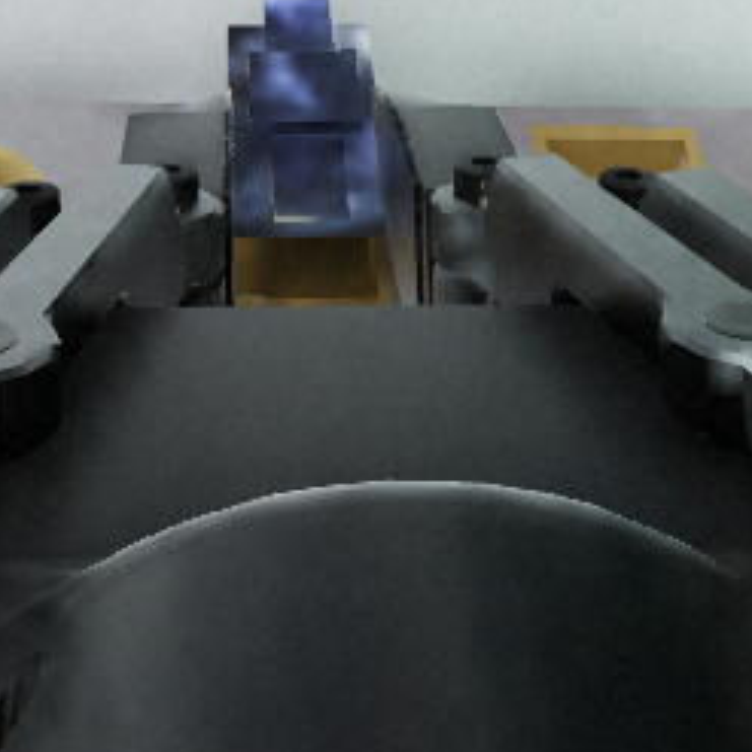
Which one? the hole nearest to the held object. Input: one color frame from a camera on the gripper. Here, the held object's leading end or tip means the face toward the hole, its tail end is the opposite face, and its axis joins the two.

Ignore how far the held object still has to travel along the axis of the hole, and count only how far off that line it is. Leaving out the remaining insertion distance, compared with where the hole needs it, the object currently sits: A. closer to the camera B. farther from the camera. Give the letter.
A

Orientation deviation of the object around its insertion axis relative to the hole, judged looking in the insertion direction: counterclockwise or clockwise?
counterclockwise

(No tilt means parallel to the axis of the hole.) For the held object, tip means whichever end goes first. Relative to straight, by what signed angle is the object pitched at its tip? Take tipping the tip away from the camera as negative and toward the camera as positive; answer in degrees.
-6°

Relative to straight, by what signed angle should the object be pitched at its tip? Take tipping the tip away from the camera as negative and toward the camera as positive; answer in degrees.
+6°
